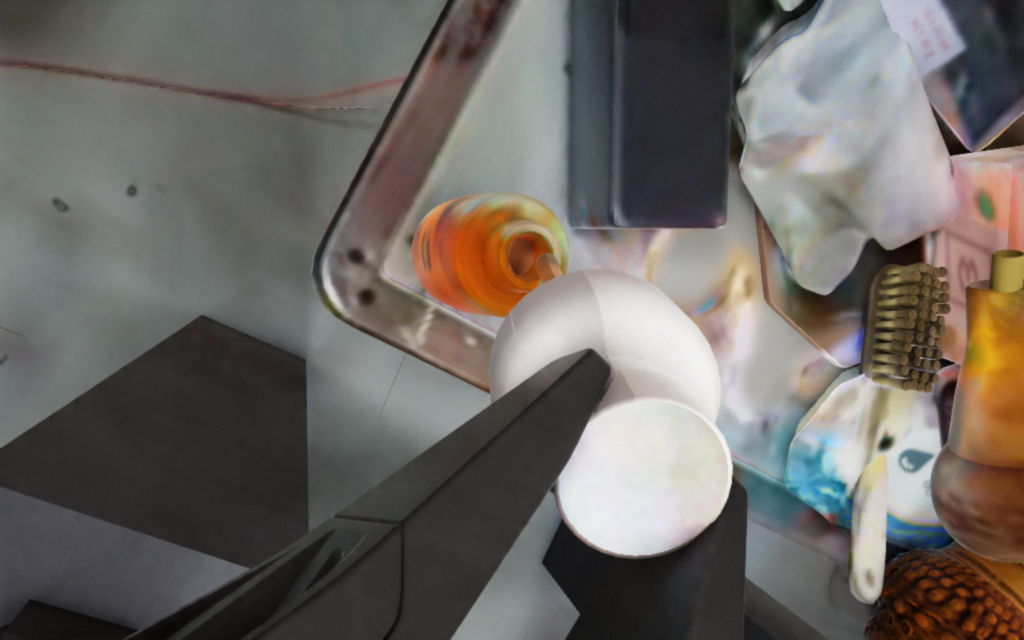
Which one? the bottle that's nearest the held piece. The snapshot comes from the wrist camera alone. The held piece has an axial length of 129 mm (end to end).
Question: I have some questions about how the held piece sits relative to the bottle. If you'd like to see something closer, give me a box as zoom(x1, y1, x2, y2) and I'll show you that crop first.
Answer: zoom(480, 180, 610, 310)
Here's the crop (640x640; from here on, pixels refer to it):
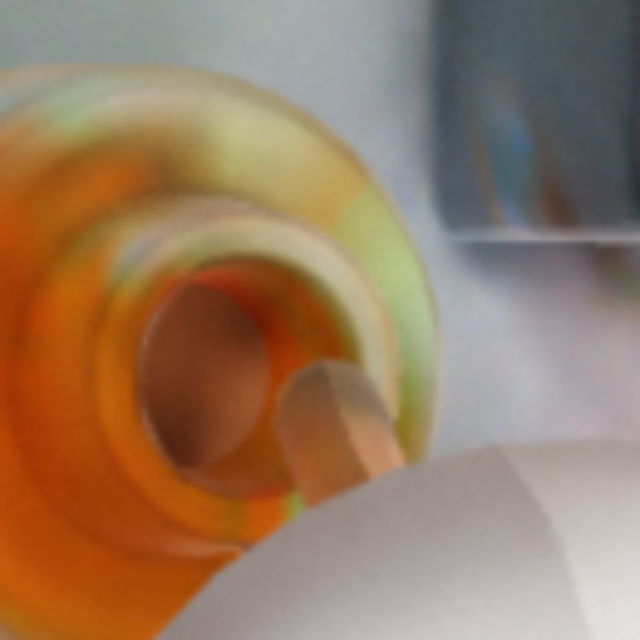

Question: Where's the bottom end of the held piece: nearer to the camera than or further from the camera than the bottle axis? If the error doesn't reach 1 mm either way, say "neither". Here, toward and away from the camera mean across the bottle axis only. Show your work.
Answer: Leading end at [327, 412], bottle at [251, 378]
Gap along the axis ≈ 7.0 mm
Pushed straight in, it lands at [291, 410]
Its miss has a component of 41.2 px further from the camera
Scale that way ≈ 15.23 px/mm
Offset = 41.2 / 15.23 = 2.7 mm
Answer: Further

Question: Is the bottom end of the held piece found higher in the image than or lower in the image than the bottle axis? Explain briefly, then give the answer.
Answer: Leading end at [327, 412], bottle at [251, 378]
Gap along the axis ≈ 7.0 mm
Pushed straight in, it lands at [291, 410]
Its miss has a component of 29.4 px toward the bottom of the picture
Scale that way ≈ 16.08 px/mm
Offset = 29.4 / 16.08 = 1.8 mm
Answer: Lower

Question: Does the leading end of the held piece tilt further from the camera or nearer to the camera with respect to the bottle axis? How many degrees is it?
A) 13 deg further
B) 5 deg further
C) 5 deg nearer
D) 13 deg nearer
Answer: A

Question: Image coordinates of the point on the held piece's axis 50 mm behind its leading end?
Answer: [427, 616]

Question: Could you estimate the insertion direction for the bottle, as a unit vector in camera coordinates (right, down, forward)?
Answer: [-0.28, -0.10, 0.95]

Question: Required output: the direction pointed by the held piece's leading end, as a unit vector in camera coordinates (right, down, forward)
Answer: [-0.05, -0.27, 0.96]

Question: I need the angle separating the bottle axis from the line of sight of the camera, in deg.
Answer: 18 deg
